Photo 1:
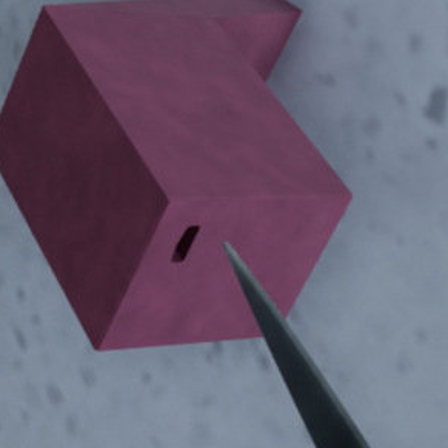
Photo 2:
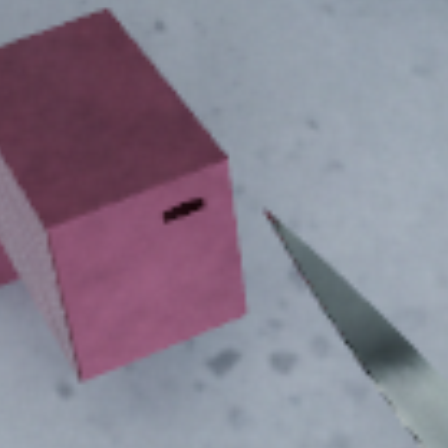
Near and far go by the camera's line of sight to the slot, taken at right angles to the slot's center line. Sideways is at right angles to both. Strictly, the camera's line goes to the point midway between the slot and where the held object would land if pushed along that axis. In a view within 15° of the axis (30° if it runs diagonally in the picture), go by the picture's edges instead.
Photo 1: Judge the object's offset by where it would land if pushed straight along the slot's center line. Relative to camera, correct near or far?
Far
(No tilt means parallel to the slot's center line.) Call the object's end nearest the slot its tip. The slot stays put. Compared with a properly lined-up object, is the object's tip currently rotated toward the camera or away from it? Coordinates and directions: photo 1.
The tip is rotated 3° away from the camera.
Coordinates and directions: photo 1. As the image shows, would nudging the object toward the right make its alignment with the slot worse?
Yes
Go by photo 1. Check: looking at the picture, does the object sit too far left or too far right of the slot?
Too far right
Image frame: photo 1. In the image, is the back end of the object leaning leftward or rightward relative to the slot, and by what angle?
Leftward, 4°
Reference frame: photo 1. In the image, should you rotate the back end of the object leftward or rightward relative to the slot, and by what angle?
Rightward, 4°
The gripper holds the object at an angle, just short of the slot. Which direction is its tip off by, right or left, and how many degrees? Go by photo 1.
Right, 4 degrees
